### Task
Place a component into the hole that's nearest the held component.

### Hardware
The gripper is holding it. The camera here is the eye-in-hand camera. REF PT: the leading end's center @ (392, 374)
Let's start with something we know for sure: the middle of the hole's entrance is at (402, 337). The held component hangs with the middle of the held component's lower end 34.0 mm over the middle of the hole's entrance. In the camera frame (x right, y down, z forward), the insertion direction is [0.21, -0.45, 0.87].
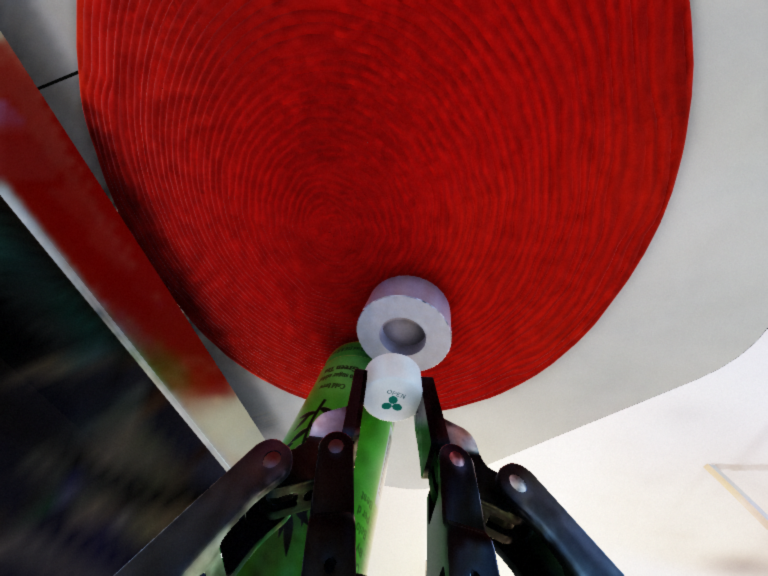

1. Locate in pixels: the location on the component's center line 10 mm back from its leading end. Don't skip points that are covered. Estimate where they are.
(392, 389)

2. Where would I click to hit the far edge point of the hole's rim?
(398, 354)

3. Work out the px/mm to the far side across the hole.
1.2

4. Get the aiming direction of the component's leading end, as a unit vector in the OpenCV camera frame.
[0.03, -0.40, 0.91]

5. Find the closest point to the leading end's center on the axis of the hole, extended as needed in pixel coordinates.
(393, 376)

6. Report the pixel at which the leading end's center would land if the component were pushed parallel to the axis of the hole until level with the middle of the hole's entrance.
(401, 335)

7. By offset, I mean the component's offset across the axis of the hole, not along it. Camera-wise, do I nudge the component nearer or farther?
farther

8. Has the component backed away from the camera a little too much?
No

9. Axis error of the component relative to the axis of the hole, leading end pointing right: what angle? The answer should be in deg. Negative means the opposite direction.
-9.8

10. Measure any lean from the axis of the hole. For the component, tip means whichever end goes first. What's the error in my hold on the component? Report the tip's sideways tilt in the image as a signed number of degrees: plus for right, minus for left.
-9.8°
